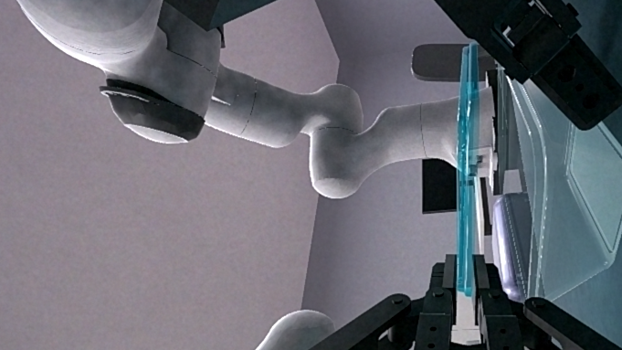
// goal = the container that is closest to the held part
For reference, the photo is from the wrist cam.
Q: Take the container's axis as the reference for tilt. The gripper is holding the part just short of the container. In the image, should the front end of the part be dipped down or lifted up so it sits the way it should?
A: up
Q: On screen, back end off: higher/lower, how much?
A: Higher, 6°
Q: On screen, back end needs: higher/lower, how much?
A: Lower, 6°
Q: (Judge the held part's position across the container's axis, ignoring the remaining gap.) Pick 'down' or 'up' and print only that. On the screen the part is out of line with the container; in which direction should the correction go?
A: down
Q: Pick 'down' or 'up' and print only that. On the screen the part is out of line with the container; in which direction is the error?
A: up
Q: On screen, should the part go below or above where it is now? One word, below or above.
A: below
